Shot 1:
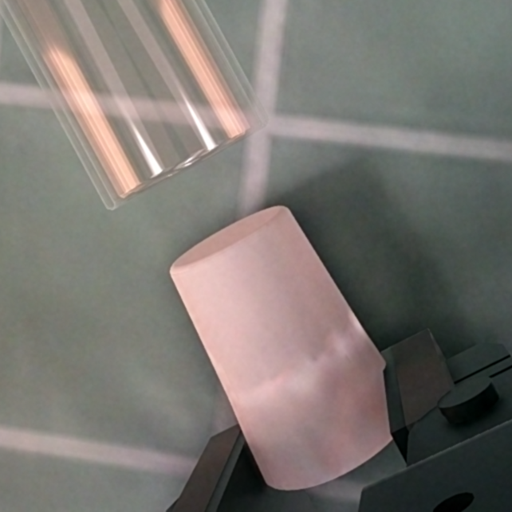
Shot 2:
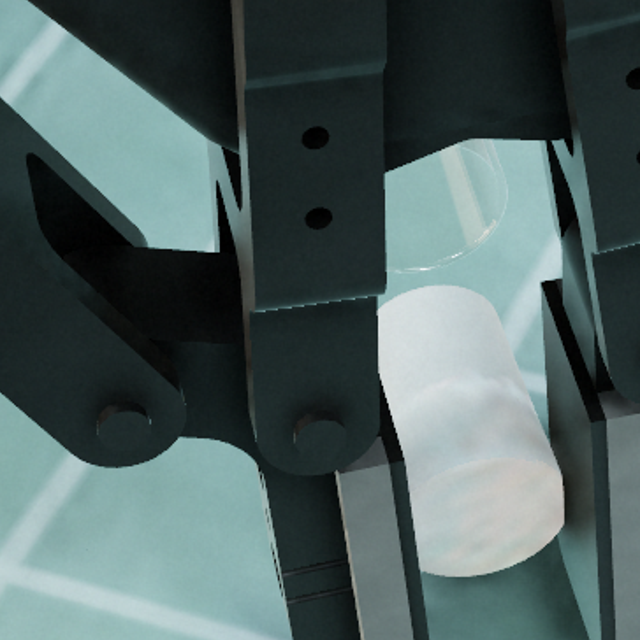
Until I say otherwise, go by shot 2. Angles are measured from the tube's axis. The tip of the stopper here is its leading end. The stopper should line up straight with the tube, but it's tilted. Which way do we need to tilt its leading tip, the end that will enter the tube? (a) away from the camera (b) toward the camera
a
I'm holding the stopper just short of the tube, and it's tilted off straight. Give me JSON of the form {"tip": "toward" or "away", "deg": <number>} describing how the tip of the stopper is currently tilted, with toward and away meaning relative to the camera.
{"tip": "toward", "deg": 4}
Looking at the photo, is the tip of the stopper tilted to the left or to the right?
To the right.
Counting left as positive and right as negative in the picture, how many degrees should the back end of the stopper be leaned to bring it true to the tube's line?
-2°
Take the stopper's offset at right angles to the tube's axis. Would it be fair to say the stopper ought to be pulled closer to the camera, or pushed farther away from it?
pulled
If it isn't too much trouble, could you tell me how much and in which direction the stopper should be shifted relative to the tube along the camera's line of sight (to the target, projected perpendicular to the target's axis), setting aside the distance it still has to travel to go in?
9.8 mm toward the camera
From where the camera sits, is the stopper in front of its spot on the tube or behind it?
behind
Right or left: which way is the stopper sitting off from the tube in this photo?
left
